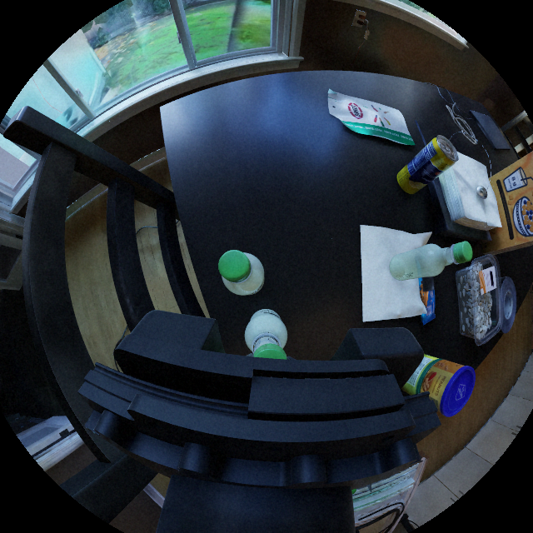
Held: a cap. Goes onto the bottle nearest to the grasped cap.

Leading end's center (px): (269, 359)
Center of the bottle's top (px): (266, 352)
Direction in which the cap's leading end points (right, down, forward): [0.01, 0.18, 0.98]
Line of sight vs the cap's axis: 15.4 degrees
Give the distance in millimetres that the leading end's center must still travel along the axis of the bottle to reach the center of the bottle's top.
Unclear at this size: roughly 4 to 22 mm. A closer look would settle it.
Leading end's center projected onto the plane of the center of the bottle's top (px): (269, 356)
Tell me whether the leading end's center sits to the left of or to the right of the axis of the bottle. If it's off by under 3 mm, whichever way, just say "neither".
neither
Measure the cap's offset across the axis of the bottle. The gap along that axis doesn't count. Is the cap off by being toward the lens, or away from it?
Away from the lens, 3.3 mm.
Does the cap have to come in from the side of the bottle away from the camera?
Yes
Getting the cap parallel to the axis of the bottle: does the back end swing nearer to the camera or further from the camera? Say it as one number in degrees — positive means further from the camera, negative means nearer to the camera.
2.8
